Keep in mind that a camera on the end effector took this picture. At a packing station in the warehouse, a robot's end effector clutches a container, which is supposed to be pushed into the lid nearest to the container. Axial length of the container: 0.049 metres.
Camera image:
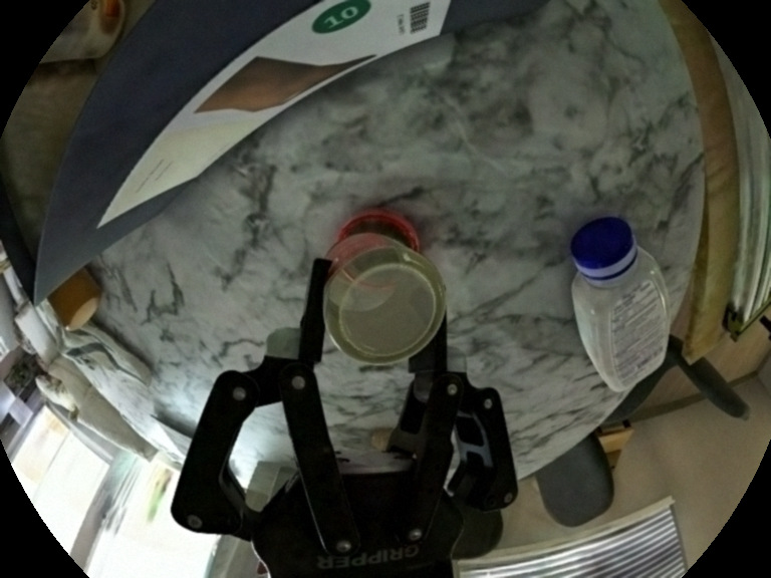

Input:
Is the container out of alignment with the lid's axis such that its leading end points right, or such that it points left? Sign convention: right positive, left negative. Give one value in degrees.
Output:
-16
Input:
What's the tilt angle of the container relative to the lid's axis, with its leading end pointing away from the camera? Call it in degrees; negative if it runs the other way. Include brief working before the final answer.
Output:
Leading end at (361, 273)
30 mm back along its center line: (376, 295)
If it were straight, that would be at (349, 309)
The difference has a component of 18.0 px closer to the camera
At about 2.02 px/mm, that's 18.0 / 2.02 = 8.9 mm
Its rear end leans asin(8.9 / 30) = 17° that way, so its leading end points farther from the camera
Answer: 17
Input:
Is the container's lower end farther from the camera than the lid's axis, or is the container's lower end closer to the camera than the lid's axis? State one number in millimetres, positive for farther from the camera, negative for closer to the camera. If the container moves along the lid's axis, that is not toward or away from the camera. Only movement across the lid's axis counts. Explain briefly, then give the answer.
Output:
Leading end at (361, 273), lid at (376, 254)
Gap along the axis ≈ 14.0 mm
Pushed straight in, it lands at (366, 260)
Its miss has a component of 8.9 px farther from the camera
Scale that way ≈ 1.68 px/mm
Offset = 8.9 / 1.68 = 5.3 mm
Answer: 5.3
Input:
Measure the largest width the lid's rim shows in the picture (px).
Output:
76 px
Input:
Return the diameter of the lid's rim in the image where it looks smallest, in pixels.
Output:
68 px
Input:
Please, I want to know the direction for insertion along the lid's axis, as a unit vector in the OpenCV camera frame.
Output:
[0.09, -0.53, 0.84]
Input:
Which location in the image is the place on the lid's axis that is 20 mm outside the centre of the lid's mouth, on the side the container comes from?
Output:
(371, 273)
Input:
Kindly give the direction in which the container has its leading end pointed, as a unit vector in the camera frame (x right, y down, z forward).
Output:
[-0.27, -0.33, 0.90]
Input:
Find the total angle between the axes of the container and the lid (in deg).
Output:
24°
